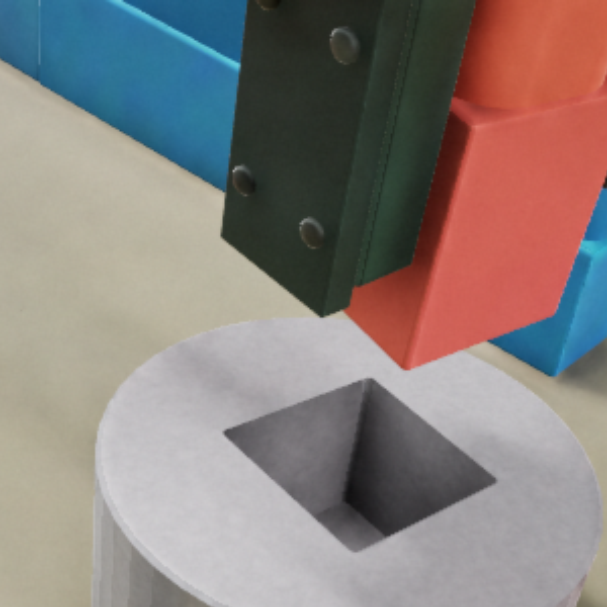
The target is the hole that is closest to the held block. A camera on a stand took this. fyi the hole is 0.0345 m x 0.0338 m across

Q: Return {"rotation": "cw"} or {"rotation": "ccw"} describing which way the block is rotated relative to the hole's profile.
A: {"rotation": "cw"}

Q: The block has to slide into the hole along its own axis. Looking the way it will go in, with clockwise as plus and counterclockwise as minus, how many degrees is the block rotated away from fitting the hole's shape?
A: +2°

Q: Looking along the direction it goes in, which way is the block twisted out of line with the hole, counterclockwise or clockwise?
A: It's twisted 2° clockwise out of line.

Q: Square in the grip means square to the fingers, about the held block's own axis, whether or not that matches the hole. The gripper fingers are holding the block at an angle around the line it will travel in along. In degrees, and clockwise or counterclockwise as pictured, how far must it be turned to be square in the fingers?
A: 7 degrees, counterclockwise

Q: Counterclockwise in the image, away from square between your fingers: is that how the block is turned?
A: No

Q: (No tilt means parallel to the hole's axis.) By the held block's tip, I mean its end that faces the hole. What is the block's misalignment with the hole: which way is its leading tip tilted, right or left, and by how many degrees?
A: Left, 2 degrees

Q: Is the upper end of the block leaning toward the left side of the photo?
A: No

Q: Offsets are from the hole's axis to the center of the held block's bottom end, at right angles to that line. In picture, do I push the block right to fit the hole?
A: No

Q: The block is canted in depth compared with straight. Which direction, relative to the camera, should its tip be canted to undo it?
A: Toward the camera
